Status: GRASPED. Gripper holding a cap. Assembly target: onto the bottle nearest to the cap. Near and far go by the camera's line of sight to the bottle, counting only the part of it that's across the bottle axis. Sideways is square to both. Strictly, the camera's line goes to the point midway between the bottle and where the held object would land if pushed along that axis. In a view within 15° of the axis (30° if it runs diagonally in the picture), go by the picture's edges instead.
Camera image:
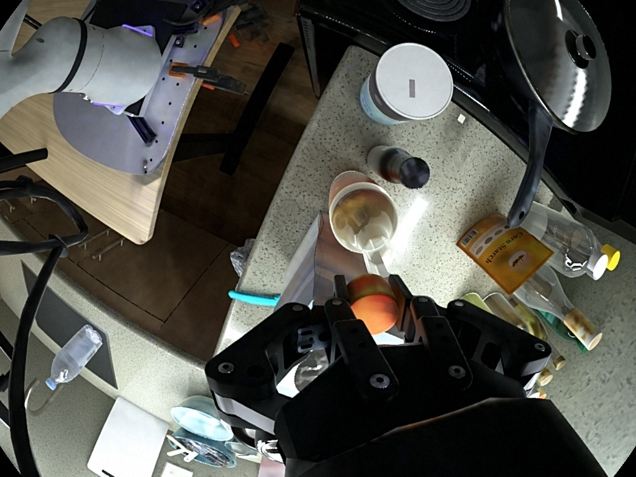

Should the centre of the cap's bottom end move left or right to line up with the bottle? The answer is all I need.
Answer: right

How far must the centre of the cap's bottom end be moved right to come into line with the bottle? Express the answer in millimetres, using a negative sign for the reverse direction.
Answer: 17

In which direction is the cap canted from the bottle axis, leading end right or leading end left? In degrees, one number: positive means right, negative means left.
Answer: 0

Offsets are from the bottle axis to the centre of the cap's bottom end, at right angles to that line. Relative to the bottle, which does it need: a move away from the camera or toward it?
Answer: toward

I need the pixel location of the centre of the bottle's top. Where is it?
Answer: [383, 262]

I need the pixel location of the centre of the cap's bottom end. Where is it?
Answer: [367, 293]

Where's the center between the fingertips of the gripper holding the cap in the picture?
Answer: [365, 287]

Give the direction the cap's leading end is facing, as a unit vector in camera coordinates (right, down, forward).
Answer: [0.02, -0.38, 0.92]

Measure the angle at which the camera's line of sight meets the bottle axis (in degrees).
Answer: 29°

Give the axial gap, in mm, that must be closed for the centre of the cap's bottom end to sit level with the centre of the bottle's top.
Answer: 23 mm

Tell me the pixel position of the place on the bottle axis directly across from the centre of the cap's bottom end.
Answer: [390, 279]

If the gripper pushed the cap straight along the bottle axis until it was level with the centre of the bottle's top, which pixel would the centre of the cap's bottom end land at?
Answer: [362, 275]

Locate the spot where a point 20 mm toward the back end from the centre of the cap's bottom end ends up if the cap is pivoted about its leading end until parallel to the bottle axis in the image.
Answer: [371, 313]
